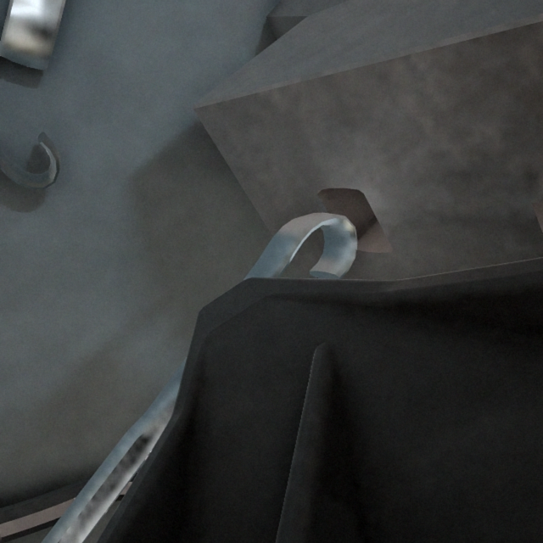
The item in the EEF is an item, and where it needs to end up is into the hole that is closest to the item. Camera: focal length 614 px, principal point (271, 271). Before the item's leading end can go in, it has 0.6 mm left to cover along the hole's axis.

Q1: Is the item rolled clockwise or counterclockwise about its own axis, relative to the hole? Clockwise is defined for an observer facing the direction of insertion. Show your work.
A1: Across its leading end, its midline runs from (325, 207) to (349, 233)
Matched to the hole, that would run from (326, 207) to (347, 232)
So it's rolled about 7° counterclockwise
=> counterclockwise
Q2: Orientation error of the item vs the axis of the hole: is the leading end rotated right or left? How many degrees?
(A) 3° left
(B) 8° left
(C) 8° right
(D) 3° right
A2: B
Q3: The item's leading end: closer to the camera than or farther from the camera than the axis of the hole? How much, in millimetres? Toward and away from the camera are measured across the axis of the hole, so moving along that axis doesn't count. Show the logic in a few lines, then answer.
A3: Leading end at (337, 220), hole at (354, 221)
Gap along the axis ≈ 0.6 mm
Pushed straight in, it lands at (339, 218)
Its miss has a component of 8.4 px farther from the camera
Scale that way ≈ 2.77 px/mm
Offset = 8.4 / 2.77 = 3.0 mm
=> farther, 3.0 mm
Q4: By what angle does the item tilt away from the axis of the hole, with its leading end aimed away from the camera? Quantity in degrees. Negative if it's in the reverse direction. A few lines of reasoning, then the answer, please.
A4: Leading end at (337, 220)
10 mm back along its center line: (307, 260)
If it were straight, that would be at (303, 253)
The difference has a component of 3.5 px farther from the camera
At about 2.37 px/mm, that's 3.5 / 2.37 = 1.5 mm
Its back end leans asin(1.5 / 10) = 9° that way, so its leading end points closer to the camera
=> -9
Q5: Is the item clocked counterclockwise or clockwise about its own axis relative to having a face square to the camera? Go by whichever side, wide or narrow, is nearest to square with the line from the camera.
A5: clockwise
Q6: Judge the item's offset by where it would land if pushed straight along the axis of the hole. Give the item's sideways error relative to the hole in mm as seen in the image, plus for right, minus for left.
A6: -2.4 mm
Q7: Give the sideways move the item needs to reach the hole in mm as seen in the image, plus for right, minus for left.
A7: +2.4 mm
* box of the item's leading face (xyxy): [314, 206, 361, 233]
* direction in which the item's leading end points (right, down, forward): [0.59, -0.77, 0.25]
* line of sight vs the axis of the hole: 59°
